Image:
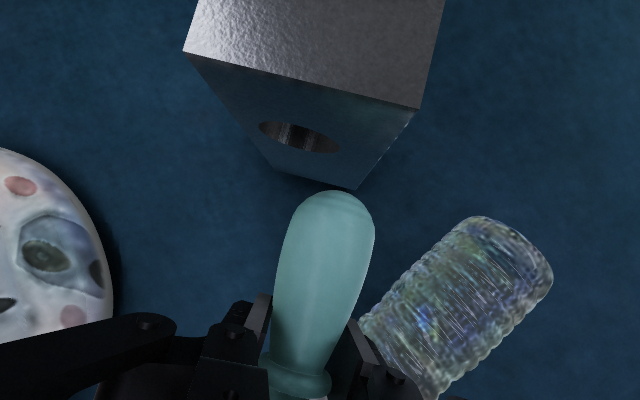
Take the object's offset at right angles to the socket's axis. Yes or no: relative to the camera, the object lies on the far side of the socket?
No

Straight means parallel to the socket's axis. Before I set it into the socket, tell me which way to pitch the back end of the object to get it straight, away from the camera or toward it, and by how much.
Away from the camera by 8°

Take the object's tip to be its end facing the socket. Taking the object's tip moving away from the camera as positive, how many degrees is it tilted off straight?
8°

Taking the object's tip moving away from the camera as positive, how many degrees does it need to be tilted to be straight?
-8°

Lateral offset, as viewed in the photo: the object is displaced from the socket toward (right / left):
Right

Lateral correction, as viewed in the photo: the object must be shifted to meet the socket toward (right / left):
Left

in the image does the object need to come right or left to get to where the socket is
left
